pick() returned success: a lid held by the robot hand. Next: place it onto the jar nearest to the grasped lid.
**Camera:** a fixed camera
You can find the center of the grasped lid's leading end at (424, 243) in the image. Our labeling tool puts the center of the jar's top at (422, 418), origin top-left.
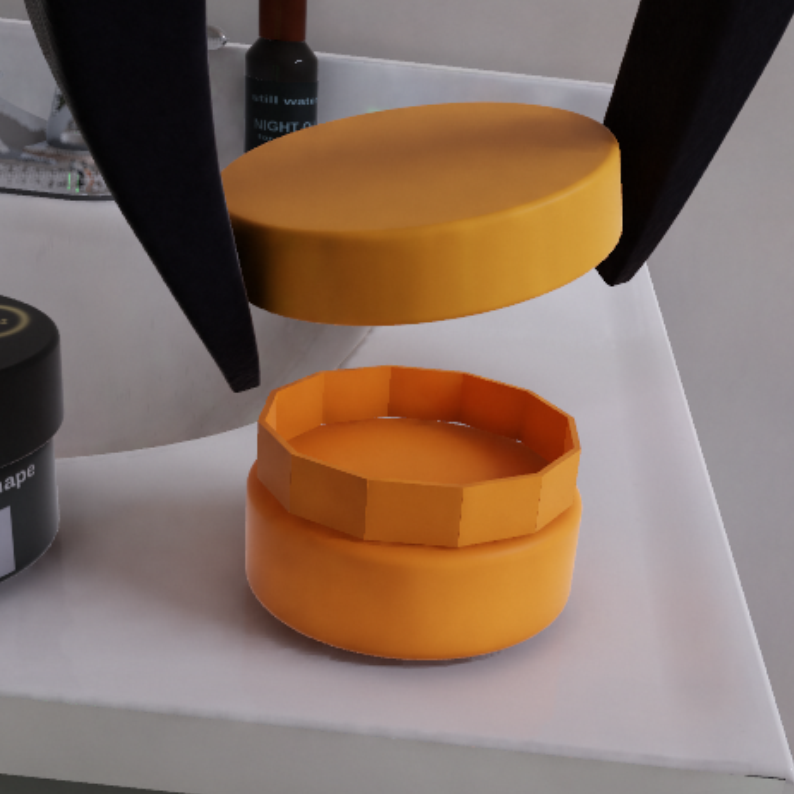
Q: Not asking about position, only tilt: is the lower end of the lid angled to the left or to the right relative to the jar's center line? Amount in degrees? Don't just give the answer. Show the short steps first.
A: Lower end at (424, 243)
10 mm back along its center line: (417, 191)
If it were straight, that would be at (428, 189)
The difference has a component of 10.9 px to the left
At about 5.48 px/mm, that's 10.9 / 5.48 = 2.0 mm
Its top leans asin(2.0 / 10) = 12° that way, so its lower end points to the right
Final answer: 12° right

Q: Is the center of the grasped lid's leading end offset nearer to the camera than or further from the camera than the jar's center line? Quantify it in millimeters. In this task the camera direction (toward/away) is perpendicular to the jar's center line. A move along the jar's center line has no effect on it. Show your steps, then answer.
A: Lower end at (424, 243), jar at (422, 418)
Gap along the axis ≈ 38.0 mm
Pushed straight on, it lands at (410, 431)
Its miss has a component of 14.3 px nearer to the camera
Scale that way ≈ 1.84 px/mm
Offset = 14.3 / 1.84 = 7.8 mm
Final answer: 7.8 mm nearer

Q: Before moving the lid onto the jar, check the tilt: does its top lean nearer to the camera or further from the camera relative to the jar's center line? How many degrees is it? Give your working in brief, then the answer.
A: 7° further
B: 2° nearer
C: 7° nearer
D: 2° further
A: Lower end at (424, 243)
10 mm back along its center line: (417, 191)
If it were straight, that would be at (428, 189)
The difference has a component of 1.4 px nearer to the camera
At about 1.09 px/mm, that's 1.4 / 1.09 = 1.3 mm
Its top leans asin(1.3 / 10) = 7° that way, so its lower end points further from the camera
Final answer: C

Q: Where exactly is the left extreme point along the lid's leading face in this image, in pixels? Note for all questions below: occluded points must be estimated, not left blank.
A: (230, 263)

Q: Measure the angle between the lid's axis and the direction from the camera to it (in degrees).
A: 70

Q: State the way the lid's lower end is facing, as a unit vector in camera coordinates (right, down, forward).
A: [0.10, 0.83, 0.54]
